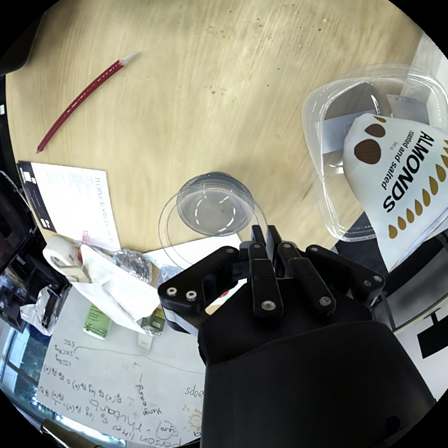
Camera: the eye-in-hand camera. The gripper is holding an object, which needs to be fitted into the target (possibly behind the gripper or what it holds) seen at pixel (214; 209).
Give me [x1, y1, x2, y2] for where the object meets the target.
[140, 120, 290, 270]
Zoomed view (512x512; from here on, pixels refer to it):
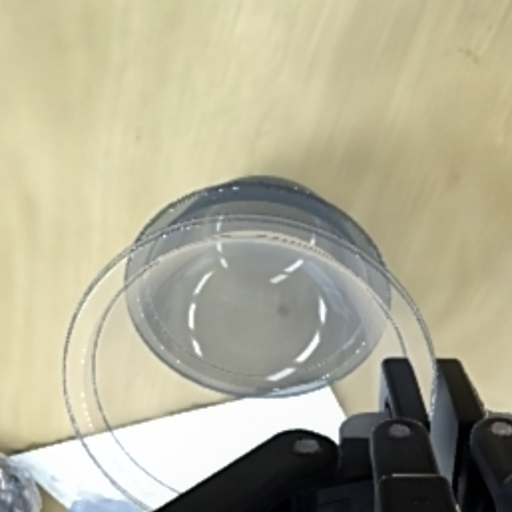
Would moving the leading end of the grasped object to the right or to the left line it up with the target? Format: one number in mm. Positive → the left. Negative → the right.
+1.9
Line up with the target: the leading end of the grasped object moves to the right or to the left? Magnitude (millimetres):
1.9 mm left
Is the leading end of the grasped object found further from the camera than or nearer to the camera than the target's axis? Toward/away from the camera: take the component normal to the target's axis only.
Nearer
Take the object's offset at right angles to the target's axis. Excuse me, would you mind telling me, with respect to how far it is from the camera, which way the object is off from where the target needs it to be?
Too near the camera
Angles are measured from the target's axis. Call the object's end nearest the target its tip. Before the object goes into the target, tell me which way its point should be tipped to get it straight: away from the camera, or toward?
Toward
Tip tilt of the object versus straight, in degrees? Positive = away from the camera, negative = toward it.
+15°
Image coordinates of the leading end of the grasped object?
(259, 316)
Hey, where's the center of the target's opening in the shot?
(255, 306)
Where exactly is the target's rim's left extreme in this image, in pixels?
(138, 290)
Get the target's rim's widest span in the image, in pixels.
236
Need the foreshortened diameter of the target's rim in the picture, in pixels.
186
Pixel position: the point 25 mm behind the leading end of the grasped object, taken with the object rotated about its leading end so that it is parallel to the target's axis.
(252, 369)
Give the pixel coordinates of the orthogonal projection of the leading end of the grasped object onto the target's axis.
(249, 341)
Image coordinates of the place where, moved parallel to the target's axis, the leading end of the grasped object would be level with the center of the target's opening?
(264, 281)
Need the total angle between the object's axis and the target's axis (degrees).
15
